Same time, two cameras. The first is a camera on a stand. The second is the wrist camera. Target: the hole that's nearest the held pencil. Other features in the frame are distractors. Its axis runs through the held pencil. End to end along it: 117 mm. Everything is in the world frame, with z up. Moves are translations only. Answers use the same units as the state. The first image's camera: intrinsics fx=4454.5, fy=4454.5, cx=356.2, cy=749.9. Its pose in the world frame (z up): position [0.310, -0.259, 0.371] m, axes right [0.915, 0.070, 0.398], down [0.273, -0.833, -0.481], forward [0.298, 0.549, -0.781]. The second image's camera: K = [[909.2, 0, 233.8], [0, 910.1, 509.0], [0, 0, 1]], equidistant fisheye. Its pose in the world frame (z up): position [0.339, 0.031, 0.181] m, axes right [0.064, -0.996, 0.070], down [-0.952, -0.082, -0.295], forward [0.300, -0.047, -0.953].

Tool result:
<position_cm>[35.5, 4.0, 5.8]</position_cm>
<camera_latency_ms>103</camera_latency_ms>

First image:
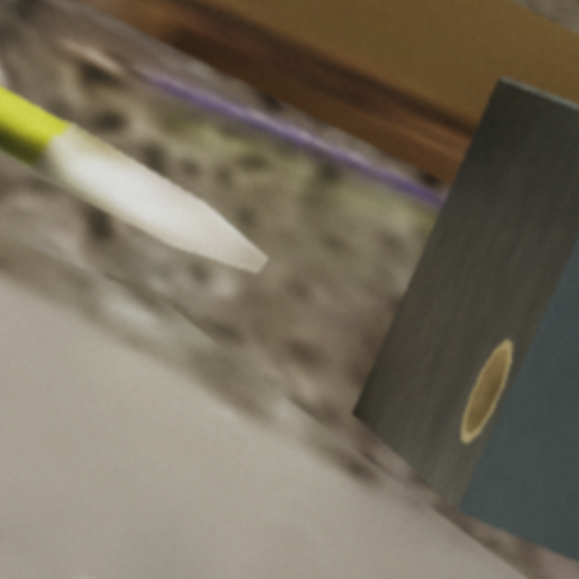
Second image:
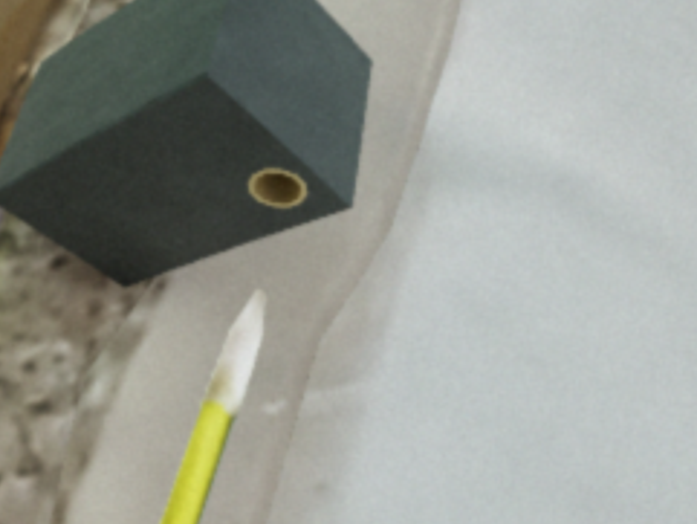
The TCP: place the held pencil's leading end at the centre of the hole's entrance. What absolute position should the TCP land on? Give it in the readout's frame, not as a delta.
[38.2, 3.8, 5.3]
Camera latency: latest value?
103 ms
